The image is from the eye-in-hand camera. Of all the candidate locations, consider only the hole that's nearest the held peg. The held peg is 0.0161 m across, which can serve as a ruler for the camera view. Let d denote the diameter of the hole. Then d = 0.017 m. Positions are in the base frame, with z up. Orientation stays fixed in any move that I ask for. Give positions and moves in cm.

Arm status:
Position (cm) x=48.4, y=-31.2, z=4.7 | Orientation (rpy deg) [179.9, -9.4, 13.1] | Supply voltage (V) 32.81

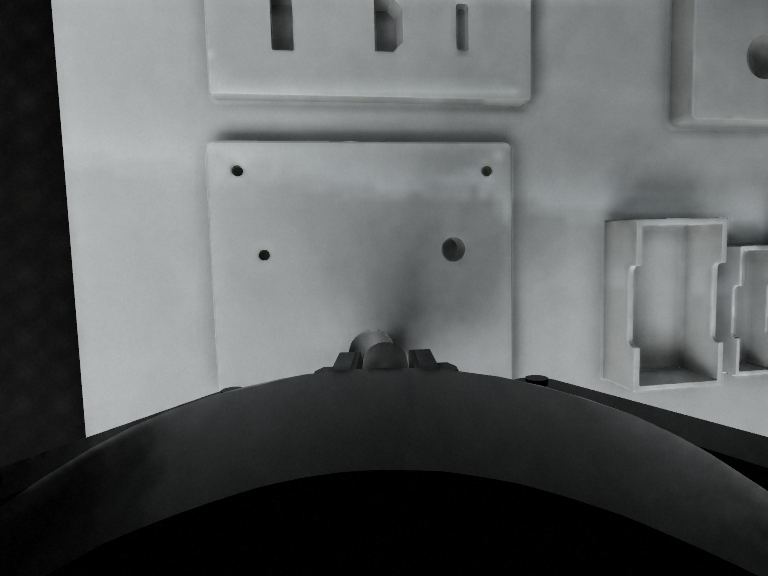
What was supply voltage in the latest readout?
32.81 V
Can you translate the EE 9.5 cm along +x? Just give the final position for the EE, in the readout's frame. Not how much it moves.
x=57.9, y=-31.2, z=4.7
